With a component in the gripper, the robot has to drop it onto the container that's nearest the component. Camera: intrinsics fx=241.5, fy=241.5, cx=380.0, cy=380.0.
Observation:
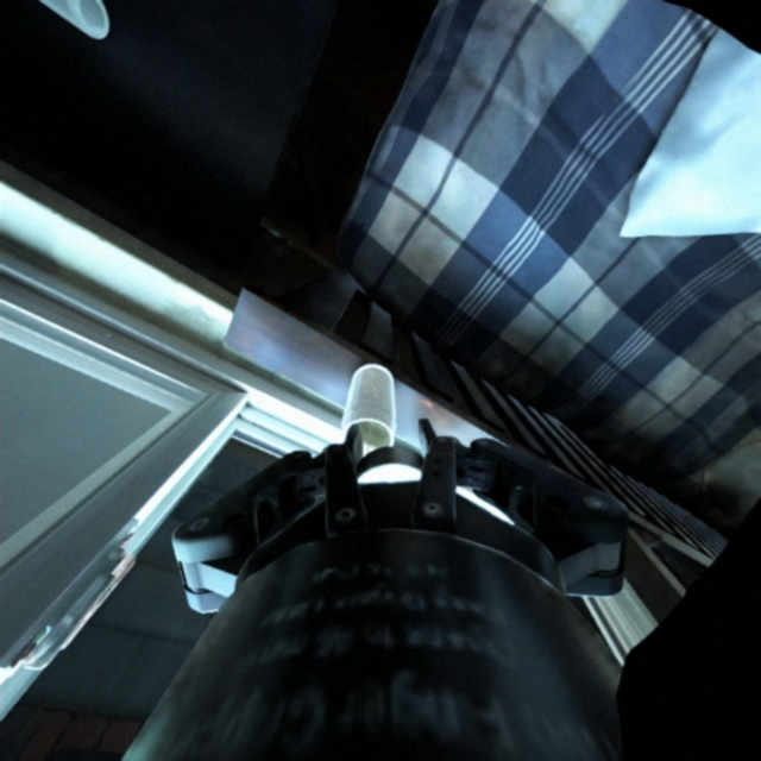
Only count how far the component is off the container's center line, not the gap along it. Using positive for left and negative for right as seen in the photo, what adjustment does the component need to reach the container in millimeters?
+16.7 mm
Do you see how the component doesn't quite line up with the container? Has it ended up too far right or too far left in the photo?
It's ended up too far right.
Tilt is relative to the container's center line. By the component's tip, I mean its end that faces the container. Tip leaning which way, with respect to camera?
Away from the camera.
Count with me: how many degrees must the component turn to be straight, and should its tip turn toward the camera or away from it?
3 degrees, toward the camera.
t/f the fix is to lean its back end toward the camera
false
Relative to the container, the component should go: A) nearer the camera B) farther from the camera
B
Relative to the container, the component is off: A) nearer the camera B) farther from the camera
A
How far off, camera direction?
5.2 mm too close to the camera.
